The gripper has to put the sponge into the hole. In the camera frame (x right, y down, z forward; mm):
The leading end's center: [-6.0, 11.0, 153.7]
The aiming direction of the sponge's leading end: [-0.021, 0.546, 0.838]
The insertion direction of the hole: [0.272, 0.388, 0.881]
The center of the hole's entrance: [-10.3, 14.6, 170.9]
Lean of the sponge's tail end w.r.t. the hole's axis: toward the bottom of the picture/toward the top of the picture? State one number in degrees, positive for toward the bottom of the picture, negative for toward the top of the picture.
-9.3
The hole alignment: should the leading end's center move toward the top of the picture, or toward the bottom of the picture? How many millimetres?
Up, 4 mm
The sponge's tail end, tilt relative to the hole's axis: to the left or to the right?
Right
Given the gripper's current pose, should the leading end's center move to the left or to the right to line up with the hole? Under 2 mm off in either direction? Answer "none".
Left
